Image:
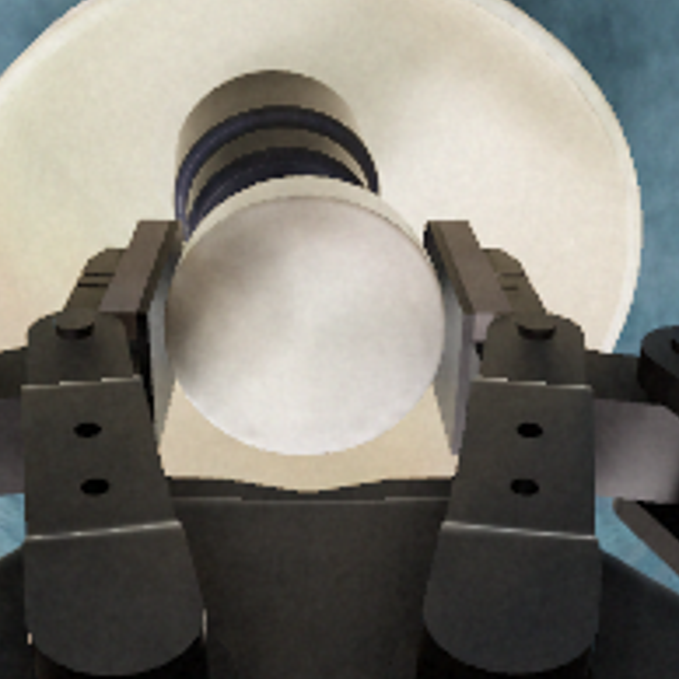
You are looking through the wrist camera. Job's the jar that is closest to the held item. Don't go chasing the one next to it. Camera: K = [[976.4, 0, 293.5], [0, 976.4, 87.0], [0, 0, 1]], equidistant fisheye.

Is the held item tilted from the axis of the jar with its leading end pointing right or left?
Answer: right
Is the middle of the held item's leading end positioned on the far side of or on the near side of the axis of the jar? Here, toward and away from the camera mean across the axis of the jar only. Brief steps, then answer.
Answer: Leading end at (304, 302), jar at (283, 237)
Gap along the axis ≈ 28.4 mm
Pushed straight on, it lands at (286, 208)
Its miss has a component of 27.4 px to the near side
Scale that way ≈ 4.75 px/mm
Offset = 27.4 / 4.75 = 5.8 mm
So: near side
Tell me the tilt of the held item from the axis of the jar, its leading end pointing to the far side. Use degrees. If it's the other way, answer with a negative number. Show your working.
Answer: If it were straight, the held item would be seen about 37° from end-on
It's seen about 21° from end-on
Its back end leans 37 - 21 = 16° to the near side, so its leading end points to the far side
So: 16
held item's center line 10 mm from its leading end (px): (305, 327)
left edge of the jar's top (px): (190, 253)
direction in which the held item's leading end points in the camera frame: [0.00, -0.14, 0.99]
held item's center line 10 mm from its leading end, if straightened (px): (312, 342)
